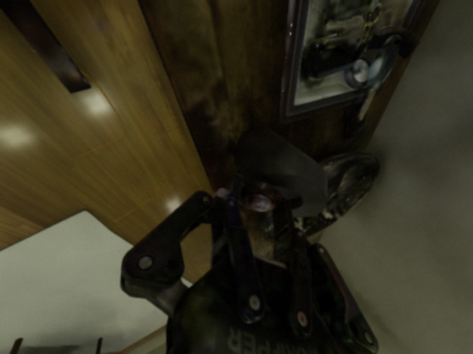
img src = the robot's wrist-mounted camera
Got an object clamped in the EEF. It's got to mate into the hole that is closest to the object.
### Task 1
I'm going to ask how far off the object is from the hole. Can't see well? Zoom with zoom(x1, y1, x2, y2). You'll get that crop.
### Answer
zoom(190, 110, 350, 270)
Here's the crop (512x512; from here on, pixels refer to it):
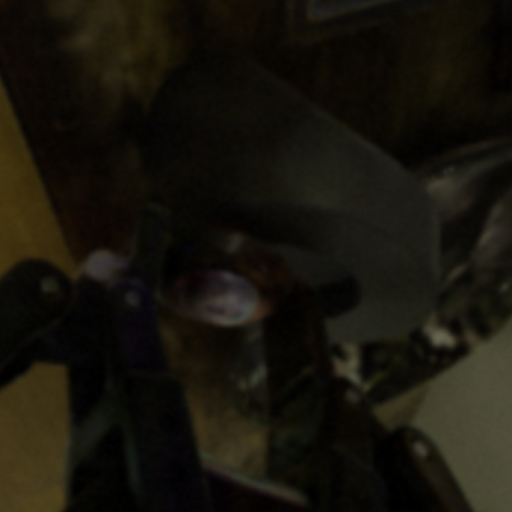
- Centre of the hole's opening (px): (281, 285)
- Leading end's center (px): (219, 241)
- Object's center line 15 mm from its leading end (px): (212, 281)
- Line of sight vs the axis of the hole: 61.6 degrees
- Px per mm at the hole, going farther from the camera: 1.3
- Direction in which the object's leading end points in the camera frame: [0.23, -0.80, 0.56]
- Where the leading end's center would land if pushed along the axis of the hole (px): (221, 236)
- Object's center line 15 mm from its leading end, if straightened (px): (208, 281)
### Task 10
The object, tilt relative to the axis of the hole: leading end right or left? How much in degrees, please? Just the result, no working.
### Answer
4.2 degrees left
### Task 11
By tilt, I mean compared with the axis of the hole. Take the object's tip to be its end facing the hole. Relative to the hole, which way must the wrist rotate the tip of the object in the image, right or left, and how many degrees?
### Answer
Right, 4.2 degrees
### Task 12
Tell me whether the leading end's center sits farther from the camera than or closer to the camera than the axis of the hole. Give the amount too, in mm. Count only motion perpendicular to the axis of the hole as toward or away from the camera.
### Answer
22.7 mm closer
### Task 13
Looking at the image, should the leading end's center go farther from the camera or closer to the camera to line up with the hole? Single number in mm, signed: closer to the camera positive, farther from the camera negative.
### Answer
-22.7
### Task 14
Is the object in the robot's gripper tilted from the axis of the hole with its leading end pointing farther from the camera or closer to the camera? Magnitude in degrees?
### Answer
1.2 degrees farther
